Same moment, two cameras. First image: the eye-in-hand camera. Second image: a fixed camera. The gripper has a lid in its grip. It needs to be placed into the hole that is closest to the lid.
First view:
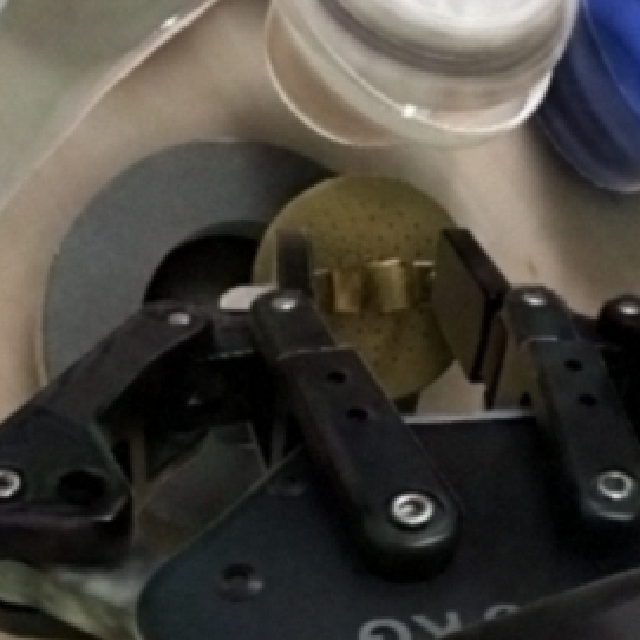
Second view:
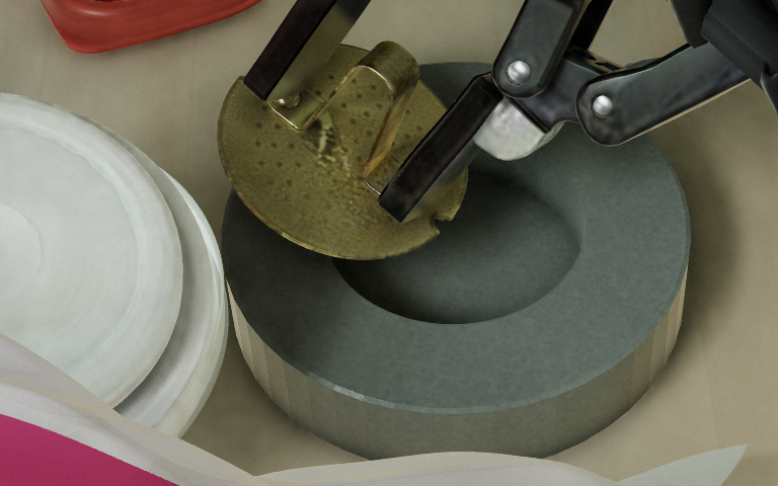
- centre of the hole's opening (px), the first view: (254, 332)
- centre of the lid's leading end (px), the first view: (366, 289)
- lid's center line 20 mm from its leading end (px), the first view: (382, 281)
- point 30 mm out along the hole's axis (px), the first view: (304, 315)
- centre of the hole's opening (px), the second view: (454, 221)
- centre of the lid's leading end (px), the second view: (342, 151)
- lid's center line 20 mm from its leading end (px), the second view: (366, 100)
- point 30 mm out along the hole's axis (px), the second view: (451, 129)
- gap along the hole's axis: 1.6 cm
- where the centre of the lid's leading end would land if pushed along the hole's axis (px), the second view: (346, 199)
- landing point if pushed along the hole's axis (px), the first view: (336, 299)
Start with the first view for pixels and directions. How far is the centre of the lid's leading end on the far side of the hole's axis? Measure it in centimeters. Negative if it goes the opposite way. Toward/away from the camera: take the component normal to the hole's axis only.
2.6
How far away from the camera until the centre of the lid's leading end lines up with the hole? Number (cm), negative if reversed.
-2.6
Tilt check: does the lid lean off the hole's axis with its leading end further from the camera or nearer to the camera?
further
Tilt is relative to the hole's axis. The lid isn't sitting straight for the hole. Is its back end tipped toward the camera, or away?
Toward
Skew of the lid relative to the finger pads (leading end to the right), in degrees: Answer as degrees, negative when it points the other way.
-0.5
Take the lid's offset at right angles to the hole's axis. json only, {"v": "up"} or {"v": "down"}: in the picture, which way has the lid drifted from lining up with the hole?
{"v": "up"}
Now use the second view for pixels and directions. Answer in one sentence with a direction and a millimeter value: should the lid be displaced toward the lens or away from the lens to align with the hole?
It should be displaced 9 mm toward the lens.
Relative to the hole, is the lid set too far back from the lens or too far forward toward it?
Too far back from the lens, 9 mm.
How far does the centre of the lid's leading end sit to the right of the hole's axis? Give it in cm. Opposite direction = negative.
-2.4
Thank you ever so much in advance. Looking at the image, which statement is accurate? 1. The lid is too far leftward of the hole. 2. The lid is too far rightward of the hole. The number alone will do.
1
